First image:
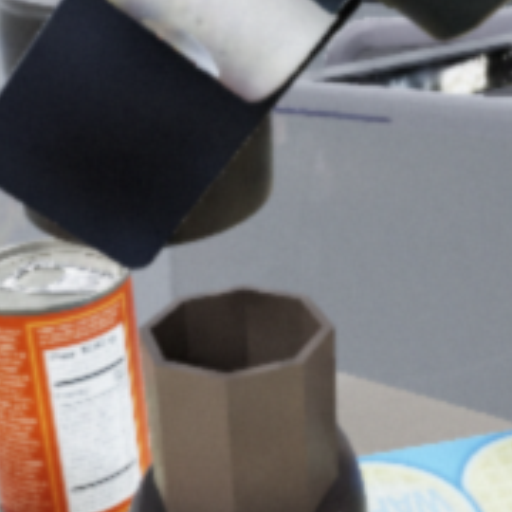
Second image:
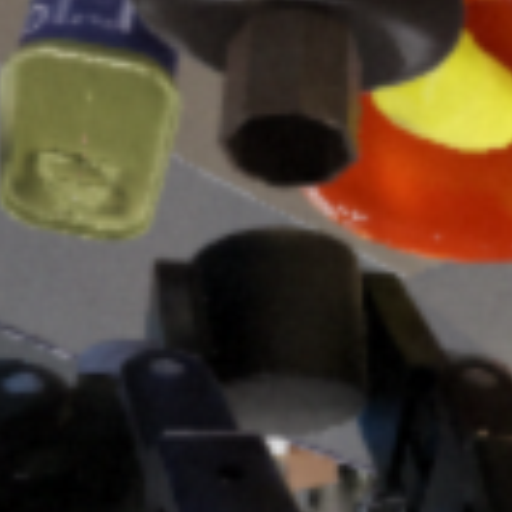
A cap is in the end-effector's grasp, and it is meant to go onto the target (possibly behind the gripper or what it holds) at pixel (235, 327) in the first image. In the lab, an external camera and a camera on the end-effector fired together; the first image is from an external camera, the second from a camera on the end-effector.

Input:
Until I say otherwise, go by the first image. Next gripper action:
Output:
Swing the cap's back end 7° away from the camera, pivoting on its leading end. Shift the cap 9.1 mm right and 1.9 mm towards the camera. Then guide it straight on.
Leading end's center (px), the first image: (149, 188)
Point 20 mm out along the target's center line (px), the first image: (224, 181)
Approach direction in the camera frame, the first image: [0.03, 0.93, 0.37]
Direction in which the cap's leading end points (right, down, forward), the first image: [0.01, 0.88, 0.47]
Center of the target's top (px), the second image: (288, 150)
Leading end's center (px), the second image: (272, 270)
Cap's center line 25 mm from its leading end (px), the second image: (276, 404)
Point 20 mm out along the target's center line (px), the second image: (280, 248)
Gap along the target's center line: 19.3 mm
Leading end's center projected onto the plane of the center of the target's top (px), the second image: (280, 179)
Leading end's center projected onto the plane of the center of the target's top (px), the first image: (164, 327)
